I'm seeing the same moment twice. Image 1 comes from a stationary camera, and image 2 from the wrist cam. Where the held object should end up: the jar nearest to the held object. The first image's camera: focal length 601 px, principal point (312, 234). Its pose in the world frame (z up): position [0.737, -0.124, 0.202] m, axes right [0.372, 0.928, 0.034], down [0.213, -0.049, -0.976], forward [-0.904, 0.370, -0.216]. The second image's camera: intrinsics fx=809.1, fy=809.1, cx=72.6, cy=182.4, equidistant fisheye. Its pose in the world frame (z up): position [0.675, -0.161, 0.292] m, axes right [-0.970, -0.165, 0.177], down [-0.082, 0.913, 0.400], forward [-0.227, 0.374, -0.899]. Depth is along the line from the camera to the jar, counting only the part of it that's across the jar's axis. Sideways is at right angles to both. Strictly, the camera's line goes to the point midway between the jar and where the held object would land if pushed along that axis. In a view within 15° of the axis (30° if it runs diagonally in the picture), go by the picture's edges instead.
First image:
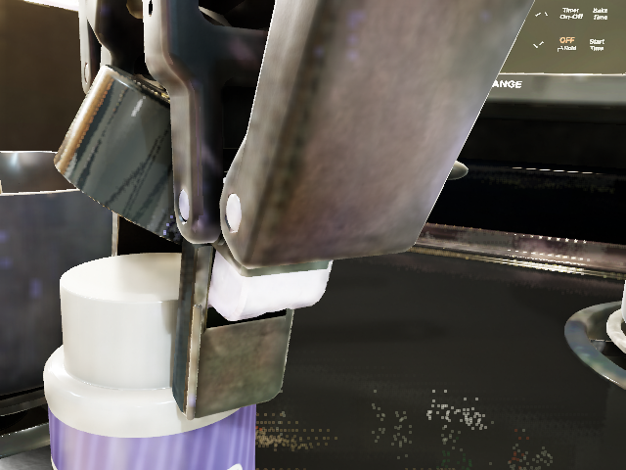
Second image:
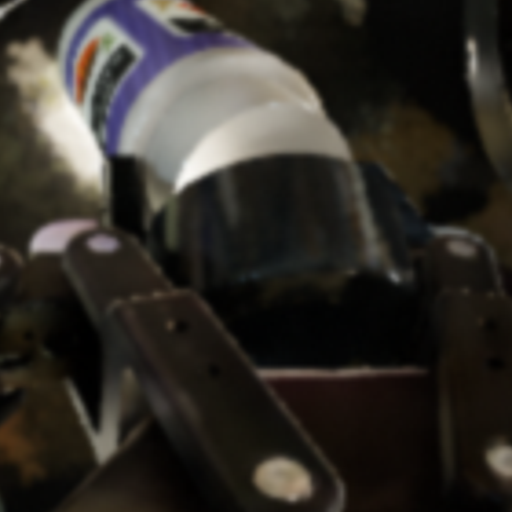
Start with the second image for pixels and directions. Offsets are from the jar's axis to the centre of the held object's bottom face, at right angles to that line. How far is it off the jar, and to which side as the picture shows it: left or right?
3.7 mm to the left

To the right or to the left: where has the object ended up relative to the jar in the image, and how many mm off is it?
To the left, 3.7 mm

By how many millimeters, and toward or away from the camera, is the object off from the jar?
3.5 mm toward the camera.
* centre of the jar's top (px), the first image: (153, 273)
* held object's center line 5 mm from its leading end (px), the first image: (169, 187)
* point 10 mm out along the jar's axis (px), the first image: (152, 229)
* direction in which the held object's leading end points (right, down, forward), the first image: [-0.49, 0.86, 0.11]
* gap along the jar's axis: 15.5 mm
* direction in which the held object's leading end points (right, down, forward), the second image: [0.01, -0.76, 0.65]
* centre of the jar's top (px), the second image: (266, 199)
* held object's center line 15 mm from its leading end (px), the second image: (285, 312)
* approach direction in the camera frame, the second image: [-0.18, -0.40, 0.90]
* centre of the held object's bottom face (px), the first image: (158, 208)
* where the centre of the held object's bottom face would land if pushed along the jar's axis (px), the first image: (160, 279)

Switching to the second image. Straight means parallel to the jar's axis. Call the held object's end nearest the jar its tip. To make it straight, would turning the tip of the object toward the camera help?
No

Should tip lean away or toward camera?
away
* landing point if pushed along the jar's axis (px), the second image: (241, 201)
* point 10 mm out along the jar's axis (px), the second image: (286, 222)
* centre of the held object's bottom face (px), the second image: (273, 238)
